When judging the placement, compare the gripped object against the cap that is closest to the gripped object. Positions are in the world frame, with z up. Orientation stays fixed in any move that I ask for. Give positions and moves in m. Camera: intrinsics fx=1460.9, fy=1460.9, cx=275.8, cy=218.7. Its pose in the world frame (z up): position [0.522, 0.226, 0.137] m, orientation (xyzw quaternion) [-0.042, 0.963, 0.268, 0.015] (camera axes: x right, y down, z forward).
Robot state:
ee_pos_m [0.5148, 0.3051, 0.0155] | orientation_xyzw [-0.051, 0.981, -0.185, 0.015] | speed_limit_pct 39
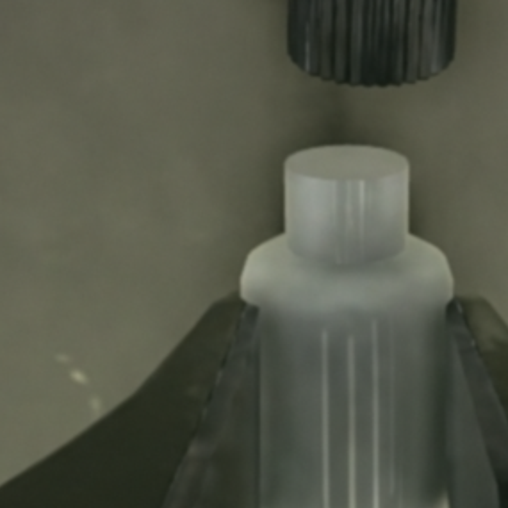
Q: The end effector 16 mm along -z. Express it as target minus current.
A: [0.0000, 0.0000, -0.0160]

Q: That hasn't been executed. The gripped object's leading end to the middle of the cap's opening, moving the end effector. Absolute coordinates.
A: [0.5135, 0.2950, 0.0126]
